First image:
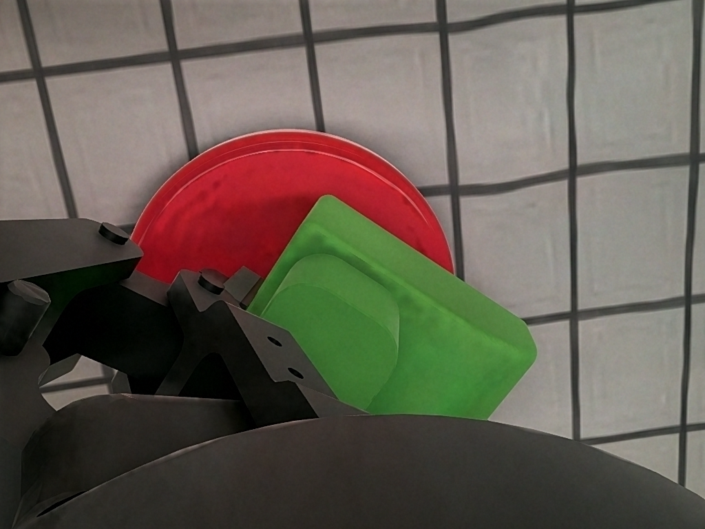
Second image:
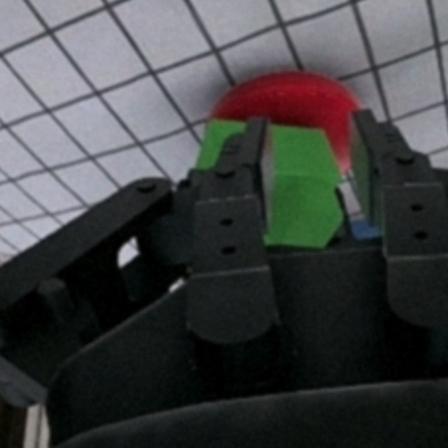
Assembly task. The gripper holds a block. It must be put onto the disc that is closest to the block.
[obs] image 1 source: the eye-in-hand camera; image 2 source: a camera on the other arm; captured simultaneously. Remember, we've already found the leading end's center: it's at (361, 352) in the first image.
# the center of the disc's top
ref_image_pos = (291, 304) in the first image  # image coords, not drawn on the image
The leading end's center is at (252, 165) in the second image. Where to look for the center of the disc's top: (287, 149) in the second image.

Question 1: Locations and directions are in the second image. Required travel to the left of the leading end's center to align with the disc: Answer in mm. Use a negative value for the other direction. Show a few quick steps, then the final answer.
Leading end at (252, 165), disc at (287, 149)
Gap along the axis ≈ 13.9 mm
Pushed straight on, it lands at (251, 146)
Its miss has a component of 35.7 px to the left
Scale that way ≈ 1.72 px/mm
Offset = 35.7 / 1.72 = 20.8 mm
Answer: -20.8
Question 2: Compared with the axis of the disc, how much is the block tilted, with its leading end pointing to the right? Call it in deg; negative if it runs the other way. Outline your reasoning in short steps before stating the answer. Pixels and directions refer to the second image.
Leading end at (252, 165)
50 mm back along its center line: (270, 239)
If it were straight, that would be at (256, 242)
The difference has a component of 14.2 px to the right
At about 2.02 px/mm, that's 14.2 / 2.02 = 7.0 mm
Its tail end leans asin(7.0 / 50) = 8° that way, so its leading end points to the left
Answer: -8
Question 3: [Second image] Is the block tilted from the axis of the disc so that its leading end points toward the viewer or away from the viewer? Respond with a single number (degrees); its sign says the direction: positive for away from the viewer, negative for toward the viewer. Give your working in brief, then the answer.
Leading end at (252, 165)
50 mm back along its center line: (270, 239)
If it were straight, that would be at (256, 242)
The difference has a component of 1.4 px toward the viewer
At about 0.97 px/mm, that's 1.4 / 0.97 = 1.4 mm
Its tail end leans asin(1.4 / 50) = 2° that way, so its leading end points away from the viewer
Answer: +2
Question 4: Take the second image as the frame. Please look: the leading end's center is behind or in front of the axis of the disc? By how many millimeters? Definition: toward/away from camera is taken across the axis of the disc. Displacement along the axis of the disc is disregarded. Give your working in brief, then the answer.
The second image: leading end at (252, 165), disc at (287, 149)
The first image: leading end at (361, 352), disc at (291, 304)
Let g be the gap along the axis, d the offset away from the second image's camera, and s the offset to the right in the second image
s ≈ -20.8 mm
In the second image it looks 6.6 mm out along the axis: 0.77 g + 0.64 d + 0.03 s = 6.6
In the first image it looks 11.7 mm out along the axis: 0.34 g - 0.94 d - 0.09 s = 11.7
Solving: g = 13.9 mm, d = -5.4 mm
Answer: 5.4 mm in front
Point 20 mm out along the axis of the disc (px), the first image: (289, 330)
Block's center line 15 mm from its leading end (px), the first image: (357, 376)
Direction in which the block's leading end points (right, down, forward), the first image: [0.08, -0.28, 0.96]
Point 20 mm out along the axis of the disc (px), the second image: (290, 176)
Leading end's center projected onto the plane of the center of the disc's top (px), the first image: (357, 333)
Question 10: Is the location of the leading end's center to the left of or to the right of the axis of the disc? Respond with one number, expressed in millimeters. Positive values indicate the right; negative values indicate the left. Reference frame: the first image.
+18.9
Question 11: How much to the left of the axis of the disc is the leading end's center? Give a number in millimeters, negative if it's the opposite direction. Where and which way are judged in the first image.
-18.9
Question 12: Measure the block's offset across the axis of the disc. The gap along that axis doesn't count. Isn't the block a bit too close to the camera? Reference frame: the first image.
No
